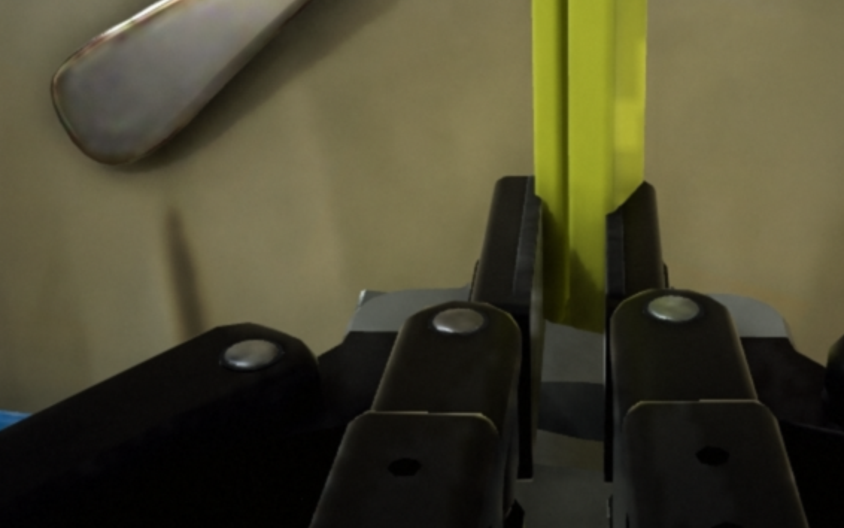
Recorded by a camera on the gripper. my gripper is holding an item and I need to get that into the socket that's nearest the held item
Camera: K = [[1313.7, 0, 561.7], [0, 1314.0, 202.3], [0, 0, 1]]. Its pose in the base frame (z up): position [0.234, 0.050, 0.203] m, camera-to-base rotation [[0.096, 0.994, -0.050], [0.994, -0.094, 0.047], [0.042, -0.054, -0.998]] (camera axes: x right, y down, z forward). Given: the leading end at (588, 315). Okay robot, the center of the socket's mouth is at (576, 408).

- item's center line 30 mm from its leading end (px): (588, 95)
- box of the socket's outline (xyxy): [532, 381, 620, 442]
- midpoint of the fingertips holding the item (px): (577, 251)
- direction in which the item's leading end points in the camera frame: [0.01, 0.91, 0.42]
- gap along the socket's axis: 13.8 mm
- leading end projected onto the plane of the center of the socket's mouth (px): (574, 405)
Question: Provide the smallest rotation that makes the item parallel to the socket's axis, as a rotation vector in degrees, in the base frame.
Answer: [-3, 1, -6]
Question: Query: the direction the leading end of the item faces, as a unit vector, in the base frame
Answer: [0.88, -0.06, -0.47]
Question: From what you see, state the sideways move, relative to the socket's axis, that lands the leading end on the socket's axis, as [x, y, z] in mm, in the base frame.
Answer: [0.4, 0.2, 0.7]
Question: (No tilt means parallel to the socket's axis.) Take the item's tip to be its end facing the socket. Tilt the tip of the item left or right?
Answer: Left
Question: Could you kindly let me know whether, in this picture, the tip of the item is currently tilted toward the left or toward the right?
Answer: The tip is tilted toward the right.
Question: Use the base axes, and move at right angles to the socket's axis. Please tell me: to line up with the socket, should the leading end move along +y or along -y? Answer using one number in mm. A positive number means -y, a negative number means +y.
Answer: -0.2
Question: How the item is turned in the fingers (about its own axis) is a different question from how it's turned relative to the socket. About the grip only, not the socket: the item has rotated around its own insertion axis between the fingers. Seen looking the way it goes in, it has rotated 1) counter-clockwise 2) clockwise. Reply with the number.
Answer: 2
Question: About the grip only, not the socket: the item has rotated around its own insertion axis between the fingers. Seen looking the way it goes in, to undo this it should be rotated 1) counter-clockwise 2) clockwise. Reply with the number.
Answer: 1
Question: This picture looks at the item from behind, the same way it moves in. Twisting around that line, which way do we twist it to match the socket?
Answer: Counterclockwise.
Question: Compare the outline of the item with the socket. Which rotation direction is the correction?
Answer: Counterclockwise
